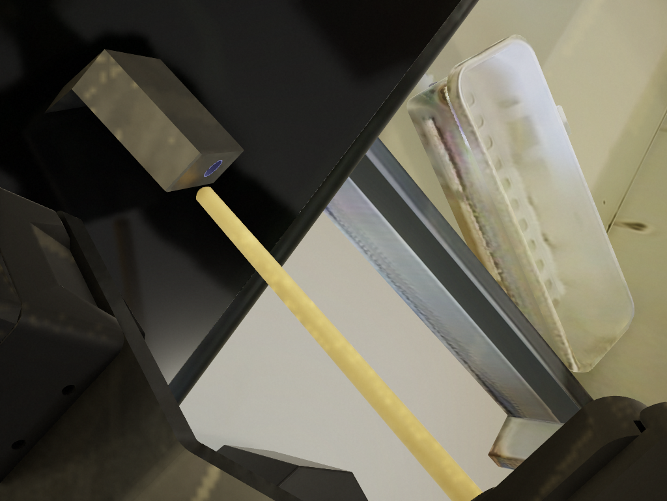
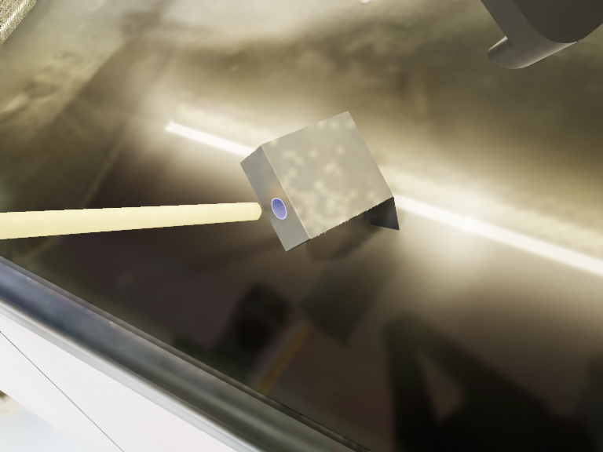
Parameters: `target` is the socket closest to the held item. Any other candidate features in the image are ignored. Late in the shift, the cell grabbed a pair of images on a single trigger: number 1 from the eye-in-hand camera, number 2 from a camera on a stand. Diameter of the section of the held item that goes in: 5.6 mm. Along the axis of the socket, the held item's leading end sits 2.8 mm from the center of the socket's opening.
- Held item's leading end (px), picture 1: (201,191)
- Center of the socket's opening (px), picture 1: (213,168)
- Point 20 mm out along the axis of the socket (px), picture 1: (260,219)
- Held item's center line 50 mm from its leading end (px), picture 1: (311,318)
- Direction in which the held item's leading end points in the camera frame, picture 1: [-0.64, -0.69, 0.34]
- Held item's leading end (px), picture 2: (258,210)
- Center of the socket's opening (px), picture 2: (278,208)
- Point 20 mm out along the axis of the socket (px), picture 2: (226,232)
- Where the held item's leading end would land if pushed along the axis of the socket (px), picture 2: (265,207)
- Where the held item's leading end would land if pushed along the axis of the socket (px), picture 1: (195,184)

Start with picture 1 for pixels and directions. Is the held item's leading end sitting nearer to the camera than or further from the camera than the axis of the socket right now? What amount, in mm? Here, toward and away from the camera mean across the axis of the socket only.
Nearer, 0.2 mm

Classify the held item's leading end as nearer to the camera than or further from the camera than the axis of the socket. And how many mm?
Nearer, 0.2 mm

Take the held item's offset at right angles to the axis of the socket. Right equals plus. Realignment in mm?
6.8 mm

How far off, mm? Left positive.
6.8 mm

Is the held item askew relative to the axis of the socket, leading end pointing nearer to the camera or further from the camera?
Further

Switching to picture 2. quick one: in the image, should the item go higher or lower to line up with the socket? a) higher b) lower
b

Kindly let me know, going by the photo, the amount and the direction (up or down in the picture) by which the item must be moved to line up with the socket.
Down, 2.0 mm
